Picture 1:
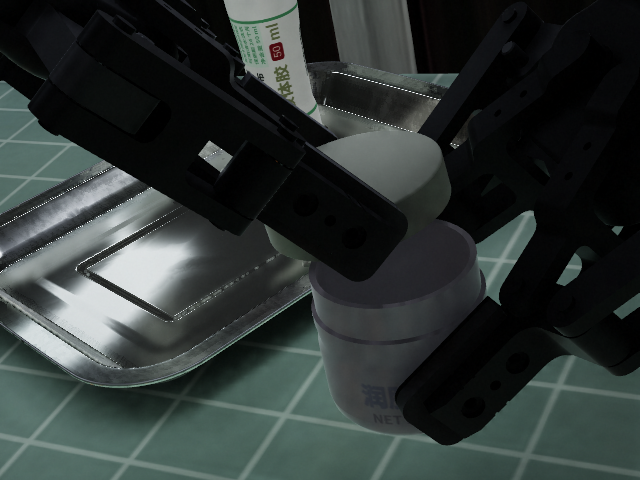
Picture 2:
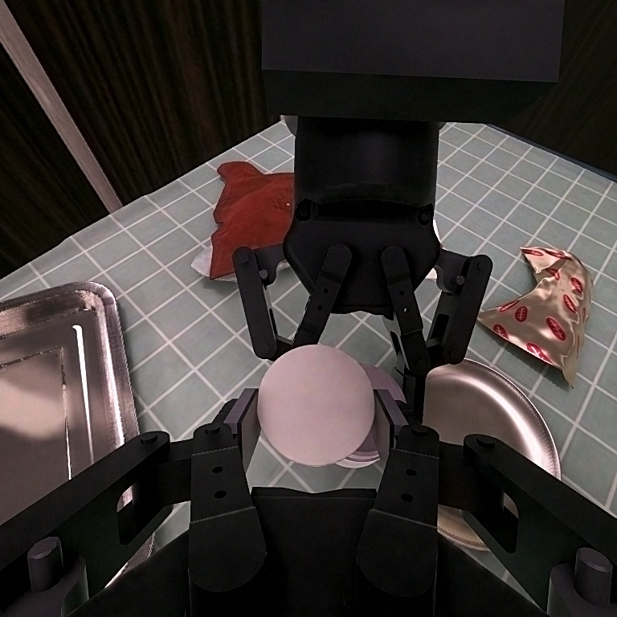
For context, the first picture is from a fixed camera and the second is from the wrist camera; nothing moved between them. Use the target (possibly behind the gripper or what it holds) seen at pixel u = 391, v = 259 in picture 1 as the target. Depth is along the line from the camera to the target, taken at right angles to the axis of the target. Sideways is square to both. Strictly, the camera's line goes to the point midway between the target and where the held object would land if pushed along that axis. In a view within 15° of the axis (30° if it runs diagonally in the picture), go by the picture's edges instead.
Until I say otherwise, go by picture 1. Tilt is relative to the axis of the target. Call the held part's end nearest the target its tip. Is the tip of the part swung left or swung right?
It's swung right.
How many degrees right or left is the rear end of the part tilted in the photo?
5° left.
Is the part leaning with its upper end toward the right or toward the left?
Its upper end is leaning toward the left.
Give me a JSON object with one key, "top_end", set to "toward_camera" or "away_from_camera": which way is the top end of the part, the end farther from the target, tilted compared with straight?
{"top_end": "away_from_camera"}
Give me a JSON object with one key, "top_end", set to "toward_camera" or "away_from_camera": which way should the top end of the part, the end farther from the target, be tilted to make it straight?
{"top_end": "toward_camera"}
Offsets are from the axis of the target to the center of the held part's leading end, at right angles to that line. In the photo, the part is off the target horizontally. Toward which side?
The left side
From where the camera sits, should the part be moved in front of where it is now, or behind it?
in front
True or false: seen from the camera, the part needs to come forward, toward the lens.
True
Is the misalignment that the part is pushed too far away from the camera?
Yes
